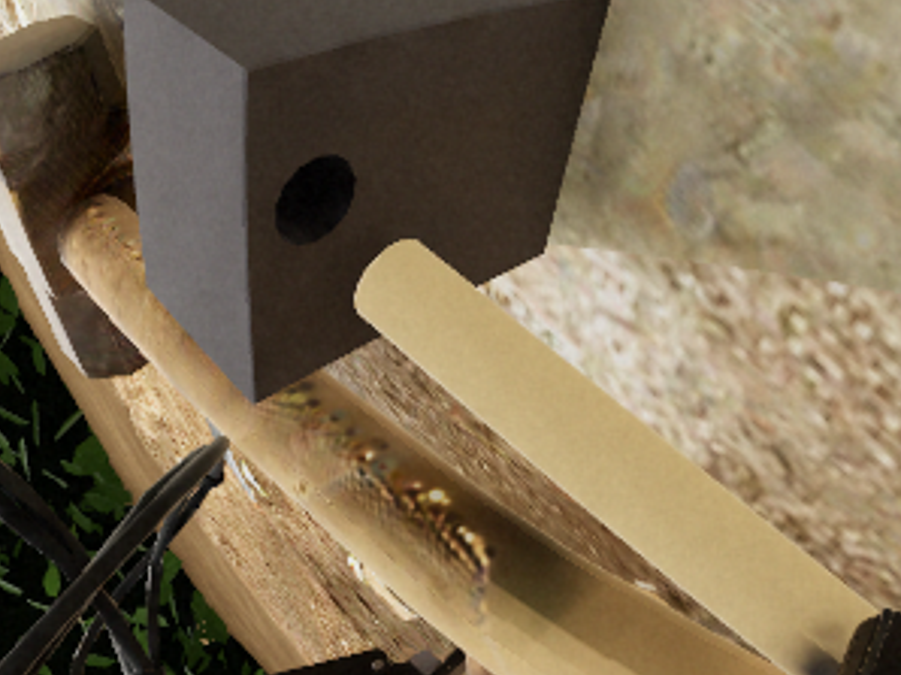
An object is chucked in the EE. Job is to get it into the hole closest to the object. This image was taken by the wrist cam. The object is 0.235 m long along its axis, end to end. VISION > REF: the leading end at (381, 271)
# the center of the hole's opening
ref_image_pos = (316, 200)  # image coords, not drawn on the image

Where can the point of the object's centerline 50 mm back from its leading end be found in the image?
(643, 480)
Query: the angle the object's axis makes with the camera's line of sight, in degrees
68 deg
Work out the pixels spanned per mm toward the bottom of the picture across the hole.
6.6
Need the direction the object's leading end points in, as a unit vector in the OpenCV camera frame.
[-0.78, -0.62, 0.07]
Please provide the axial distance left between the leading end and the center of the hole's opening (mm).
13 mm
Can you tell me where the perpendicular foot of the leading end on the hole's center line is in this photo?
(368, 243)
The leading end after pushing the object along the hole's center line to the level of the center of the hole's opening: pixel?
(329, 228)
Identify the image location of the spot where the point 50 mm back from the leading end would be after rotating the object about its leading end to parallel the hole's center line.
(632, 477)
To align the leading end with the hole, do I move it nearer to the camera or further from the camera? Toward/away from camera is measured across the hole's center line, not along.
nearer
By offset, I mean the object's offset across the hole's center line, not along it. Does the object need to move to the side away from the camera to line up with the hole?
No
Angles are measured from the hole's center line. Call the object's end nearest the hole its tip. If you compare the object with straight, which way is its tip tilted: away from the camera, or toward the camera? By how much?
Toward the camera, 13 degrees
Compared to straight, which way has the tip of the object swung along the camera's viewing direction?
Toward the camera
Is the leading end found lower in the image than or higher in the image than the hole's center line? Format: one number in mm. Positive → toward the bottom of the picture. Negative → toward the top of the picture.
2
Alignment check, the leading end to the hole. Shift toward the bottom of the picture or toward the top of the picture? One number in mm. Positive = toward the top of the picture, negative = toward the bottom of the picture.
2
